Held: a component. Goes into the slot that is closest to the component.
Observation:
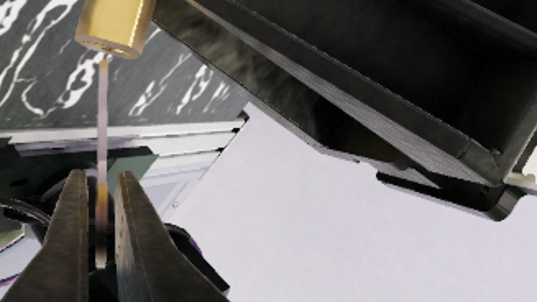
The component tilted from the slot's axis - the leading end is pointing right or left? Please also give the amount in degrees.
15 deg left
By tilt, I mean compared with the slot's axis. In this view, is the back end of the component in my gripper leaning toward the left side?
No
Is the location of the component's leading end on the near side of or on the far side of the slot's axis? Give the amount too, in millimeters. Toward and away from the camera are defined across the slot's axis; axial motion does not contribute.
Hard to tell from this view: probably between 23.0 mm to the near side and 6.0 mm to the far side. I'd look again from closer, or from another side.
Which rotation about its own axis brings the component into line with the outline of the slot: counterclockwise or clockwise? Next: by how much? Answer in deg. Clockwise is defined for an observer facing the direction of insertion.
Can't tell exactly from this view: probably between 5 deg clockwise and 26 deg counterclockwise. A closer look or another angle would help.
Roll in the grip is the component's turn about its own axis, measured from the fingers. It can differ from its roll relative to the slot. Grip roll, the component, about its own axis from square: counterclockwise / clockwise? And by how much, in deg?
Can't tell exactly from this view: probably between 2 deg clockwise and 29 deg counterclockwise. A closer look or another angle would help.
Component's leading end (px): (103, 60)
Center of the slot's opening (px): (107, 49)
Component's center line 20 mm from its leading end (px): (102, 156)
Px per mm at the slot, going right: 4.4
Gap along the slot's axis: 2.9 mm
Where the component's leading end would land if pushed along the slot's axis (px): (107, 47)
